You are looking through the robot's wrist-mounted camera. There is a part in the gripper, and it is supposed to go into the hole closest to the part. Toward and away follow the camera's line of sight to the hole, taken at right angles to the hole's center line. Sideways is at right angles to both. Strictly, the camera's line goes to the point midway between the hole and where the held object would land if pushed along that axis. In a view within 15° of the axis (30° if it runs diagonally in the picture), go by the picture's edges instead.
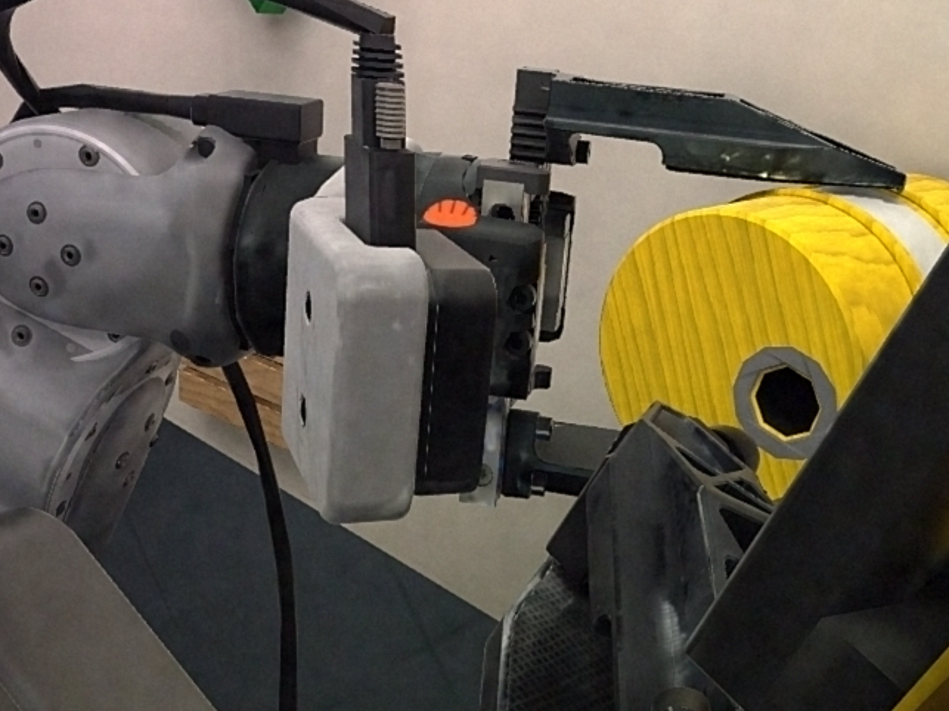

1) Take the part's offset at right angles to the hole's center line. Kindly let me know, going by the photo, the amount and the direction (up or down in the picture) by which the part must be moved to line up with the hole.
Up, 4 mm
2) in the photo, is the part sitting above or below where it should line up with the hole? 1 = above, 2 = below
2
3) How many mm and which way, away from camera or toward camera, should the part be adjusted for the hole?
6 mm away from the camera.
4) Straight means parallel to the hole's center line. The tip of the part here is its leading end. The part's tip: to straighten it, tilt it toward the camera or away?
Toward, by 4°.
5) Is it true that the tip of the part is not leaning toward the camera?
Yes
